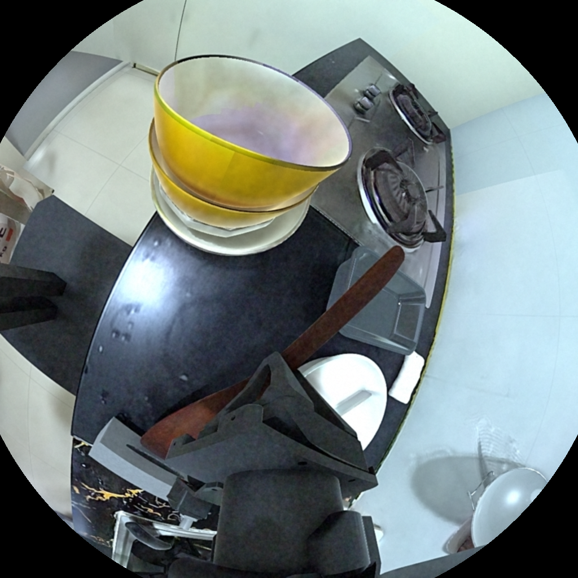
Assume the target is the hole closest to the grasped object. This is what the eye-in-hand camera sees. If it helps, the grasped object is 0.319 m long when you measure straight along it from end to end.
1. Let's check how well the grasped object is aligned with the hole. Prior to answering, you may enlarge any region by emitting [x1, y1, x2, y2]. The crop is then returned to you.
[110, 250, 400, 540]
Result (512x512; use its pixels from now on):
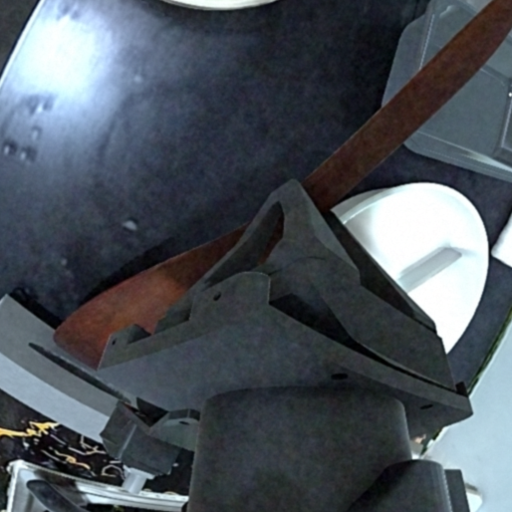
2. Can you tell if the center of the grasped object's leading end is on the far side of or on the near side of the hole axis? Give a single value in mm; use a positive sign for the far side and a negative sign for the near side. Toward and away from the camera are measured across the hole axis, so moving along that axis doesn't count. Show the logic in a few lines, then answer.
Leading end at (94, 369), hole at (81, 373)
Gap along the axis ≈ 8.6 mm
Pushed straight in, it lands at (88, 373)
Its miss has a component of 4.7 px to the far side
Scale that way ≈ 1.12 px/mm
Offset = 4.7 / 1.12 = 4.2 mm
Answer: 4.2
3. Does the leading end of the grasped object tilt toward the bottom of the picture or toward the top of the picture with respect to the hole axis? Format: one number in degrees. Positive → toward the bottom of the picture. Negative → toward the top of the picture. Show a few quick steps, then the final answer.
Leading end at (94, 369)
50 mm back along its center line: (136, 341)
If it were straight, that would be at (137, 342)
The difference has a component of 1.3 px toward the top of the picture
At about 1.79 px/mm, that's 1.3 / 1.79 = 0.7 mm
Its rear end leans asin(0.7 / 50) = 1° that way, so its leading end points toward the bottom of the picture
Answer: 1
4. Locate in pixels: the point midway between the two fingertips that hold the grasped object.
(303, 203)
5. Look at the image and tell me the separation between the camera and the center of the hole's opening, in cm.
28.5 cm
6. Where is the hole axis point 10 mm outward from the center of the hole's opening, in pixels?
(89, 368)
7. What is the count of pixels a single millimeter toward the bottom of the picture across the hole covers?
1.6
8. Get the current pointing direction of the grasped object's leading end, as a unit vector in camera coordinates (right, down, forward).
[-0.73, 0.68, -0.03]
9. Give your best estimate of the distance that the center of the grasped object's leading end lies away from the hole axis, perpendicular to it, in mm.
4.8 mm
